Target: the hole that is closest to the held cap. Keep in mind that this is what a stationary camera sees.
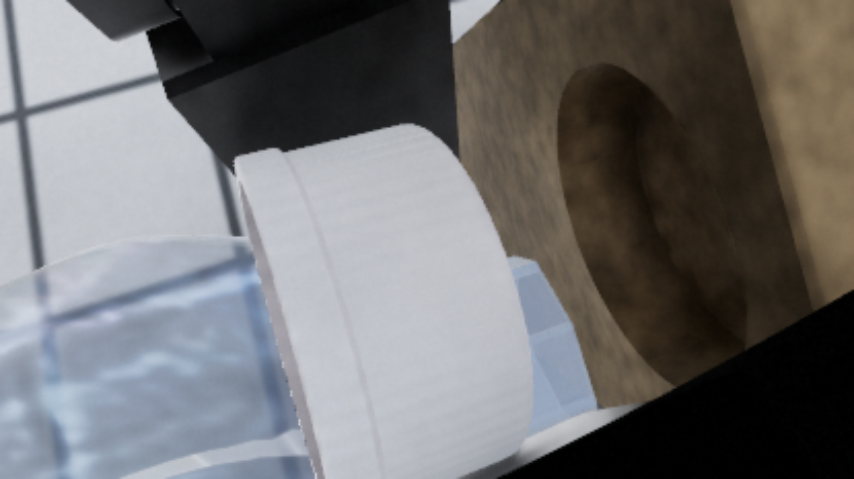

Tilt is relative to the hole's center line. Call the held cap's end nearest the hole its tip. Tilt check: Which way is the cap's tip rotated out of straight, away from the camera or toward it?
The tip is rotated 8° away from the camera.
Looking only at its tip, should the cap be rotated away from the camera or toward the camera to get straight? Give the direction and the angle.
Toward the camera, 8°
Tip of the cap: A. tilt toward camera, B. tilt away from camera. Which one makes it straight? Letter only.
A
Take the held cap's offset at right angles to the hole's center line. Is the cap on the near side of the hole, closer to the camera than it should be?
No
